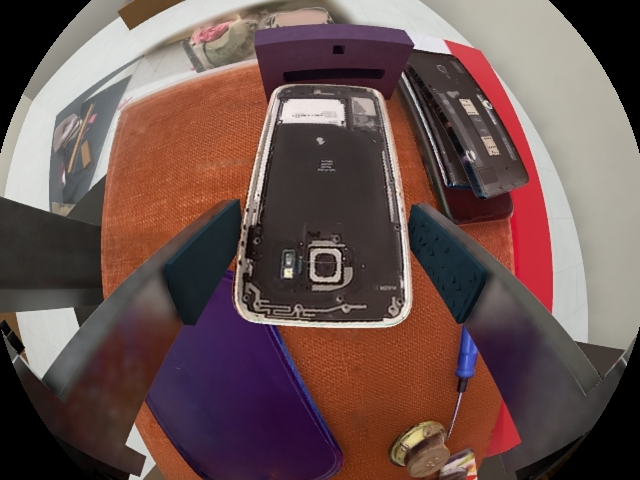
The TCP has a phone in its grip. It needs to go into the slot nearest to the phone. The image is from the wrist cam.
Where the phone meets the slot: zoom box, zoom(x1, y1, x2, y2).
zoom(140, 20, 500, 380)
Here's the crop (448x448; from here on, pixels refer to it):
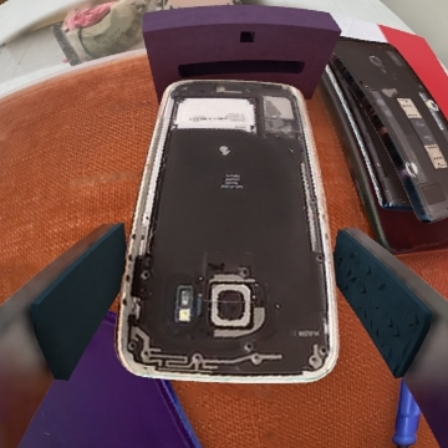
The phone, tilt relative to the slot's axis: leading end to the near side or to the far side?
far side
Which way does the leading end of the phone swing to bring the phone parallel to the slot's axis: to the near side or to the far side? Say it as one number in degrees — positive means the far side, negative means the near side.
-14
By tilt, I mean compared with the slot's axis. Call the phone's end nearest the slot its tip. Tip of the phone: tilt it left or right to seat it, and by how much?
Left by 7°
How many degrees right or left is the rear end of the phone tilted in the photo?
7° left.
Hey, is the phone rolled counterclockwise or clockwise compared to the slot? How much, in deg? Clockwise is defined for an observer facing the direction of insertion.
counterclockwise, 1°
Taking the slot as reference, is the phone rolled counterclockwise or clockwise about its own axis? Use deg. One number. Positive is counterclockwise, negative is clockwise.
+1
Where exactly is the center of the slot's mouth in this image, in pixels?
(243, 66)
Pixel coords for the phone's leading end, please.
(234, 85)
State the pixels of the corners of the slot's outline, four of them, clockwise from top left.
(177, 65), (306, 61), (301, 73), (179, 78)
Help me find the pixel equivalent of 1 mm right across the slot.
1.8
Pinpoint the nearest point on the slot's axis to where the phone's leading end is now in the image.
(248, 84)
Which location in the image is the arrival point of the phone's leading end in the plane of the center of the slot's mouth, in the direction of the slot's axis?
(229, 67)
